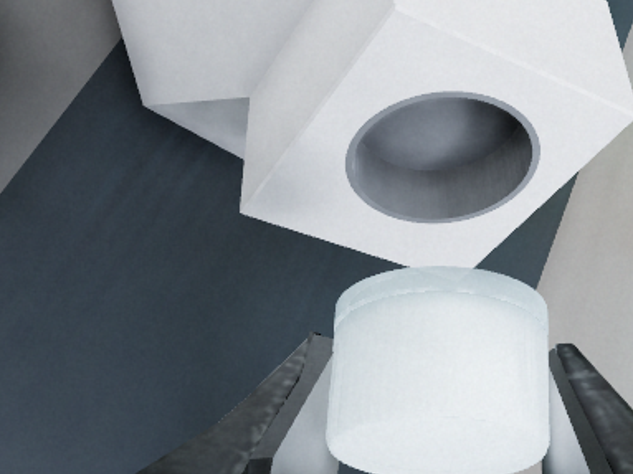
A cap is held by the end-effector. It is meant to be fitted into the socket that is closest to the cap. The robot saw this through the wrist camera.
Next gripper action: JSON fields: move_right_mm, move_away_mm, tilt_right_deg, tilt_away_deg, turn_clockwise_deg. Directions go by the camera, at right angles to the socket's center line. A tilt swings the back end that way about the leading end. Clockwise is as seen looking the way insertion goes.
{"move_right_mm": 2.4, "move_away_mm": 6.9, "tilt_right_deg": 5, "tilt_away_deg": -8, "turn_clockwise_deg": 0}
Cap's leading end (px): (441, 315)
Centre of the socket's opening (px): (442, 162)
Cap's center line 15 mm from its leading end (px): (438, 412)
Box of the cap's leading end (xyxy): [335, 266, 547, 355]
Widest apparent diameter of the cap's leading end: 212 px
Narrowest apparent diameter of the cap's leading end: 89 px
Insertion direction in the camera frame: [-0.06, -0.76, 0.65]
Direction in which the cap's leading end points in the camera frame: [0.03, -0.85, 0.53]
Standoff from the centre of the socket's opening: 36.6 mm
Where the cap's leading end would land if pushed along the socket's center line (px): (427, 137)
